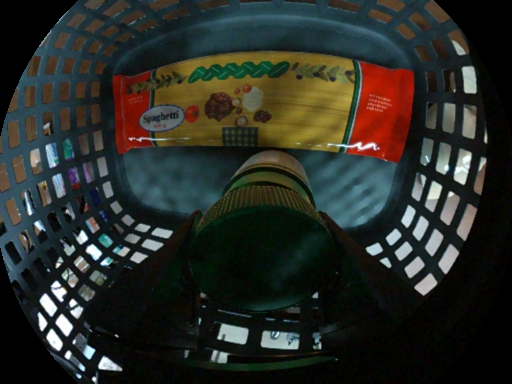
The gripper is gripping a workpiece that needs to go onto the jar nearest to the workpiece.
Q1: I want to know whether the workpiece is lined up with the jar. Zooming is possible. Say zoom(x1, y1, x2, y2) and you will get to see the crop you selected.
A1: zoom(170, 140, 350, 320)
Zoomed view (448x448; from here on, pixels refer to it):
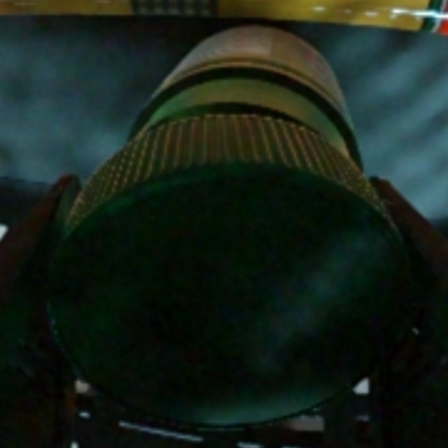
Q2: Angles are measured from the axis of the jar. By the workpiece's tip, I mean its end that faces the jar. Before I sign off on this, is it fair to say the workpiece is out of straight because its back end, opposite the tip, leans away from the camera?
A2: No
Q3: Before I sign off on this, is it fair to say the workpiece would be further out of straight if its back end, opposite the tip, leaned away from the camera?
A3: No
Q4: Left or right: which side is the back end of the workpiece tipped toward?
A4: Right
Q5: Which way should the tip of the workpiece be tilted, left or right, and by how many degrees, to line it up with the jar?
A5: Right, 9.6 degrees
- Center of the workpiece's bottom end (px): (227, 267)
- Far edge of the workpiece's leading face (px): (206, 367)
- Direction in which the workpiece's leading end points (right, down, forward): [-0.02, -0.36, 0.93]
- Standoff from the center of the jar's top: 15.2 mm
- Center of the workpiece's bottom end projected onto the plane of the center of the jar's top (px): (235, 225)
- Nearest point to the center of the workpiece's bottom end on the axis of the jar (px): (224, 263)
